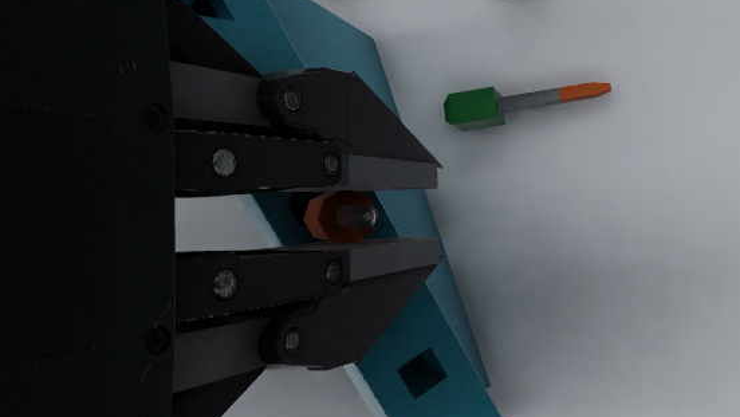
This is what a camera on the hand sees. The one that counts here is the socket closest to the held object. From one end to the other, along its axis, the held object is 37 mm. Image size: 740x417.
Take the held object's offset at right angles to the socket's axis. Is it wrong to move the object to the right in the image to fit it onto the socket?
Yes
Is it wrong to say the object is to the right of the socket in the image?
No
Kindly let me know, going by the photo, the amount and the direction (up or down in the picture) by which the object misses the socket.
Down, 3.8 mm
